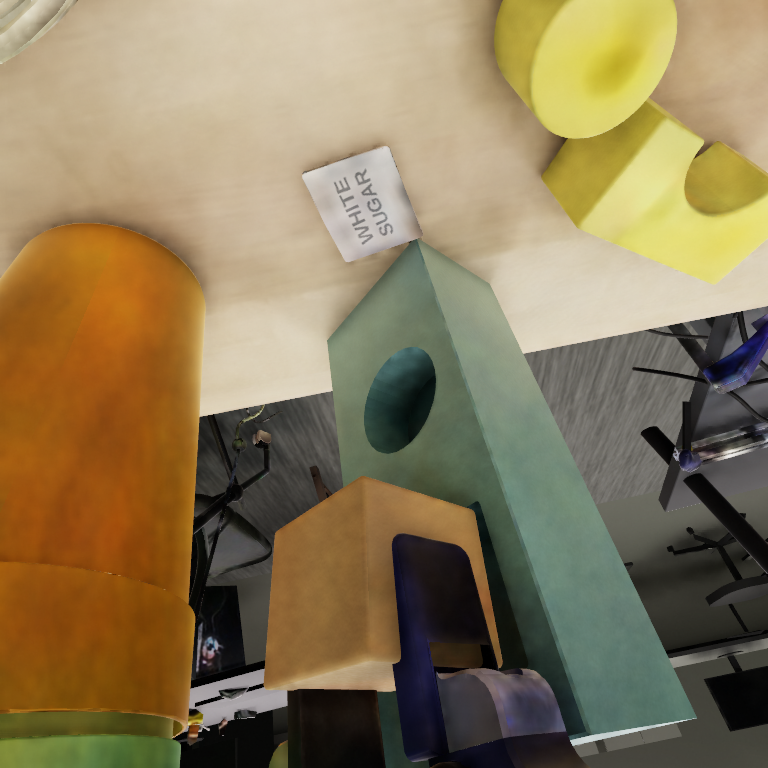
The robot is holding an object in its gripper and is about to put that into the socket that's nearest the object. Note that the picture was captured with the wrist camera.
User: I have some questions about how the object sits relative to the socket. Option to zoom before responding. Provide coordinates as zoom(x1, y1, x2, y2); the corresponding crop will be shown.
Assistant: zoom(240, 398, 610, 768)
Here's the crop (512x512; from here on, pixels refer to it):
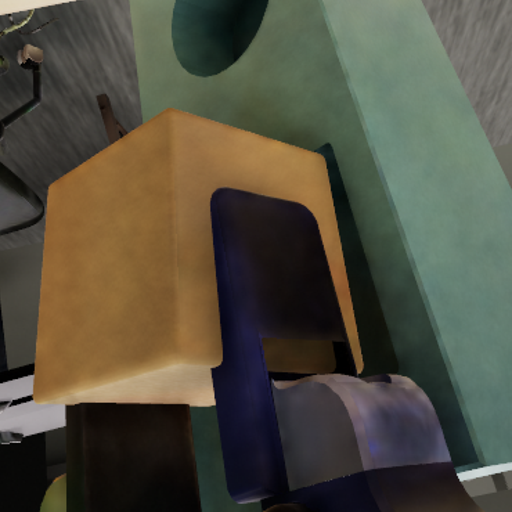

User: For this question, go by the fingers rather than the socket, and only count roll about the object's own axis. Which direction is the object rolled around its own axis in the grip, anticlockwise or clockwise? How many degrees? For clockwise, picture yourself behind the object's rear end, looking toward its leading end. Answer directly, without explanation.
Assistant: clockwise, 5.8°

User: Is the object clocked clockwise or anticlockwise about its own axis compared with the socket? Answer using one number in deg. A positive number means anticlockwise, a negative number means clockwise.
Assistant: -5.2

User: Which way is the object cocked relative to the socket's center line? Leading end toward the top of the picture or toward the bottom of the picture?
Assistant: down
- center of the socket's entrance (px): [280, 285]
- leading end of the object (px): [267, 280]
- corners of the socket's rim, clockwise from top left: [197, 225], [330, 140], [402, 373], [229, 433]
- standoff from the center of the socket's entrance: 3.0 mm
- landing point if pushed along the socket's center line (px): [279, 281]
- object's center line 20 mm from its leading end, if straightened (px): [181, 273]
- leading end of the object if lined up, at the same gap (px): [268, 284]
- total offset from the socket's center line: 0.7 mm
